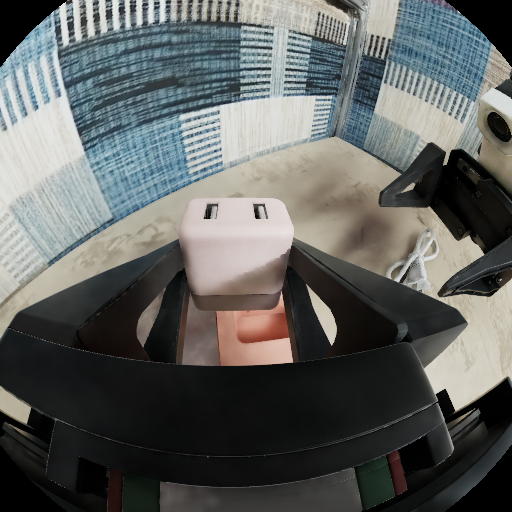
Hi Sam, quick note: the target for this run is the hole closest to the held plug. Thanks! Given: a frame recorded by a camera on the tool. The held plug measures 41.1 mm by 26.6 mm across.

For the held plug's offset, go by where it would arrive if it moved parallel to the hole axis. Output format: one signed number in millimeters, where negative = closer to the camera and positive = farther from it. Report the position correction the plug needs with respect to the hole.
5.0
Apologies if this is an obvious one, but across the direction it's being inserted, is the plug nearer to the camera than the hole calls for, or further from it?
nearer
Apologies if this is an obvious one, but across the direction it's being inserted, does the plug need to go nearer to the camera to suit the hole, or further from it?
further
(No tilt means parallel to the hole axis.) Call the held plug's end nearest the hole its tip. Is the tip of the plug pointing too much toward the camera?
Yes
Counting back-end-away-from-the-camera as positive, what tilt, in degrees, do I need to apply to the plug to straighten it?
-12 degrees
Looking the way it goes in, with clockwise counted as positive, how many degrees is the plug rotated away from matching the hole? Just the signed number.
+4
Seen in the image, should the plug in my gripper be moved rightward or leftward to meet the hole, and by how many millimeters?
Rightward, 19.6 mm
